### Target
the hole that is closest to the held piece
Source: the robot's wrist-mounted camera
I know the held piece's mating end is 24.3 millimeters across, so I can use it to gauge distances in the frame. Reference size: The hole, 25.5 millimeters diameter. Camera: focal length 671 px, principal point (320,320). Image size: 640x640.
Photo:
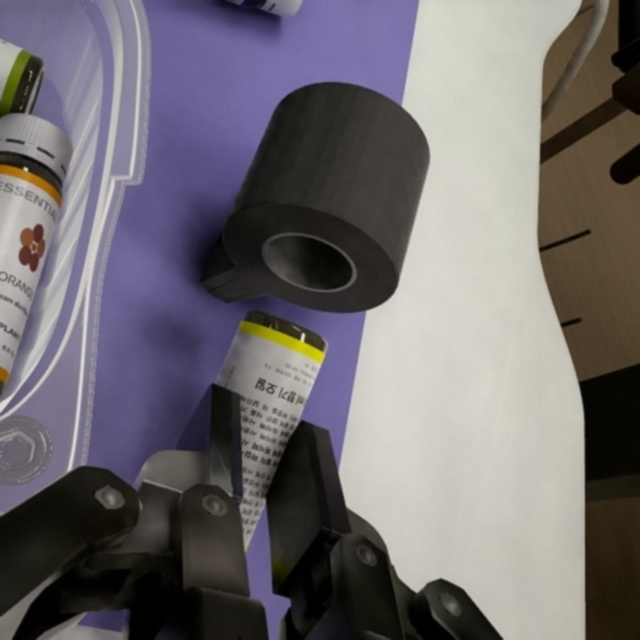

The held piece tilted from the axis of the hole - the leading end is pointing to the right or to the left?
right

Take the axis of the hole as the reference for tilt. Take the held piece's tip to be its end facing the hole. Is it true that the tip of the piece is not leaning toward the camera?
No

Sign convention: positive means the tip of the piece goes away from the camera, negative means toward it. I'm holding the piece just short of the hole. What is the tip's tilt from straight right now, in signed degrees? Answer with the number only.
-20
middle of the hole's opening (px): (308,264)
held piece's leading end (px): (288,326)
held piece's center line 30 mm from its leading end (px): (245,432)
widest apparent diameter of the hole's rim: 90 px
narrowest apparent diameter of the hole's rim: 48 px
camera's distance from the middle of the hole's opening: 18.9 cm
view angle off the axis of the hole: 58°
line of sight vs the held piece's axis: 83°
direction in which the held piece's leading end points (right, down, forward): [0.37, -0.92, 0.14]
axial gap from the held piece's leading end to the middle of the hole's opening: 20.6 mm
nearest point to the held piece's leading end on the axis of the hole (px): (287,326)
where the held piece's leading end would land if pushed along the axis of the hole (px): (309,263)
